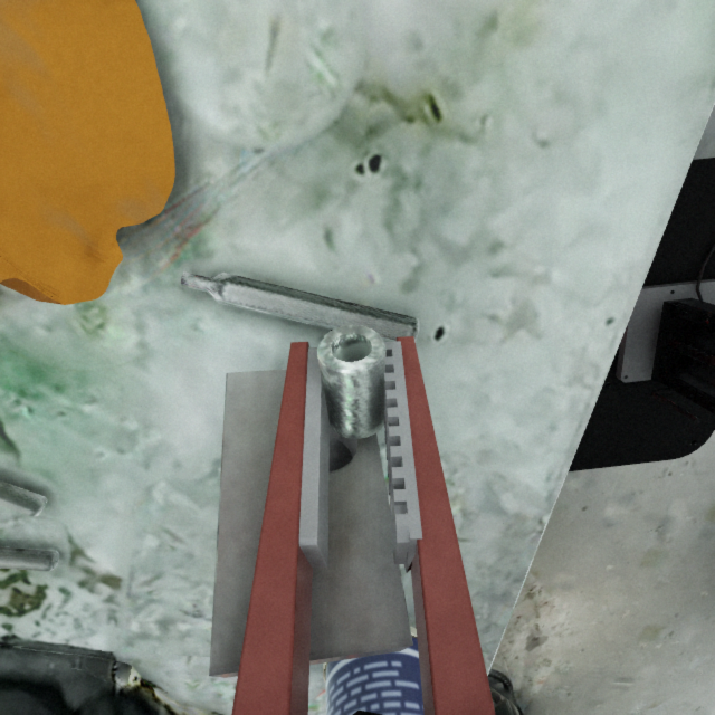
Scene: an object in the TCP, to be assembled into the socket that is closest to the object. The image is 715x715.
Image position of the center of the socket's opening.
(322, 442)
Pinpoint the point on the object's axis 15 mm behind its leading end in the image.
(353, 379)
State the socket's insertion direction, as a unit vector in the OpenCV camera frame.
[-0.07, 0.60, 0.80]
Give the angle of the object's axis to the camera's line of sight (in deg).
33 deg
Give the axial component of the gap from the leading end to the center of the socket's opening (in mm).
13 mm
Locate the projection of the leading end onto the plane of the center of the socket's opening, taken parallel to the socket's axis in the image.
(353, 440)
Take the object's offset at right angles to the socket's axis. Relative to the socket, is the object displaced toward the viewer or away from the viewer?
Away from the viewer
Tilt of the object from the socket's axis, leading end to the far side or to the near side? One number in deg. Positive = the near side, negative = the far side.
4
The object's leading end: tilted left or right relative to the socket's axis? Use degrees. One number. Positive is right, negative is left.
7
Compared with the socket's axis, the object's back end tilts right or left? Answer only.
Left
